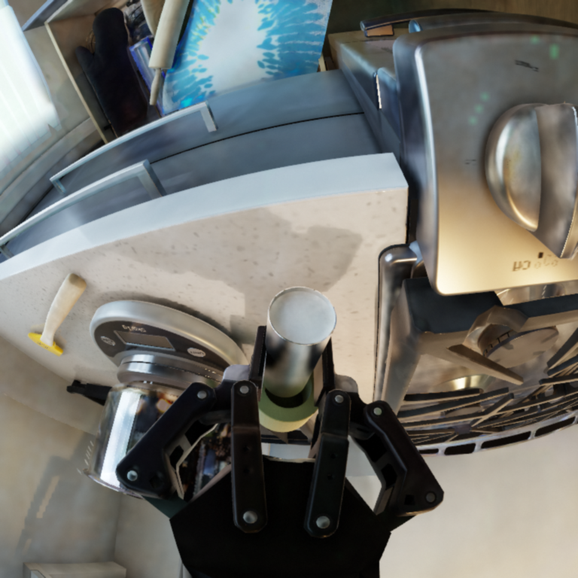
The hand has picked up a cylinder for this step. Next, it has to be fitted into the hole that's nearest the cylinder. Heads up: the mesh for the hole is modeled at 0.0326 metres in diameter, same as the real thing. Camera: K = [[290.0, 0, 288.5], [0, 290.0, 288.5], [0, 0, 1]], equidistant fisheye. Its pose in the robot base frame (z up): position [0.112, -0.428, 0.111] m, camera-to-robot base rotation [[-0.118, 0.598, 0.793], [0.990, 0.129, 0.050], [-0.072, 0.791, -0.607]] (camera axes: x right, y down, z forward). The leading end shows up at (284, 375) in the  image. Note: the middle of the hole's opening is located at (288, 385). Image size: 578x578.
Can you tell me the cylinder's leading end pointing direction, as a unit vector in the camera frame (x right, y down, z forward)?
[-0.12, 0.60, 0.79]

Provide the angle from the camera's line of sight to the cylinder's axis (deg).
21

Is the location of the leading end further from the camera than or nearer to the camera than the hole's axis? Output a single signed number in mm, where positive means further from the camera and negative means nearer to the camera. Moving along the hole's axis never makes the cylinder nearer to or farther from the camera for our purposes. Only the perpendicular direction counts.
4.9

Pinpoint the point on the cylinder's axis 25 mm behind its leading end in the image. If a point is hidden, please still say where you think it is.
(288, 361)

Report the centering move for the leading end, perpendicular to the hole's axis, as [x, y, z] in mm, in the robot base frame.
[0.0, 3.1, 5.8]

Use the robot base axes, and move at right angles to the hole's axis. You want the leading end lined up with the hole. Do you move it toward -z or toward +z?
+z

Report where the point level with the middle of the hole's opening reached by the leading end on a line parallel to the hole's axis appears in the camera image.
(284, 376)

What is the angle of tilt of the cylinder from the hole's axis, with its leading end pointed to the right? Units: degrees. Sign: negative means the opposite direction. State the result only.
0

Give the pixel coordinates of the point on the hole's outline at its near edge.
(280, 406)
